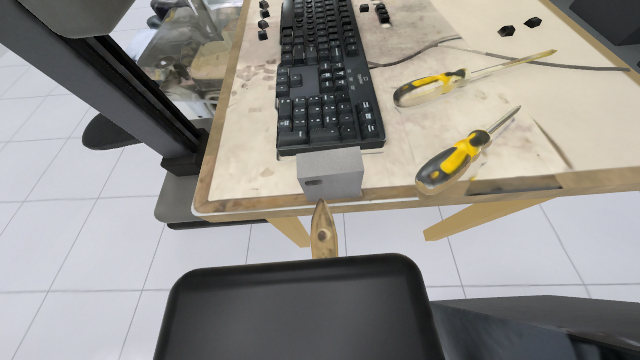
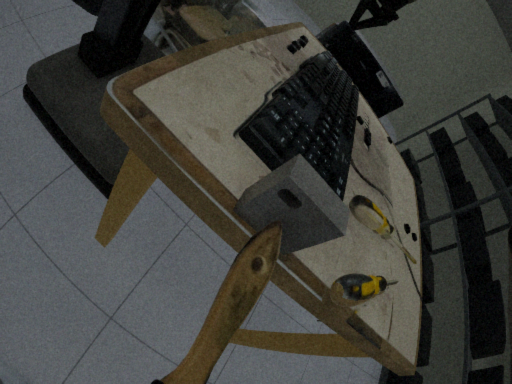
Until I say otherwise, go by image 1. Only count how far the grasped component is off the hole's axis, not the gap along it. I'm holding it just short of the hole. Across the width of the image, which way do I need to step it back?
To the left.

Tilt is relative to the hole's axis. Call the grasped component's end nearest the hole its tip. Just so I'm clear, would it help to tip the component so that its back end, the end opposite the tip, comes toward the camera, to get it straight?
Yes

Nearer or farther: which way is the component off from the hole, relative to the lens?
Farther

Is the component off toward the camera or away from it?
away

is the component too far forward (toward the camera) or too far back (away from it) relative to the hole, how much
too far back, 8.9 mm
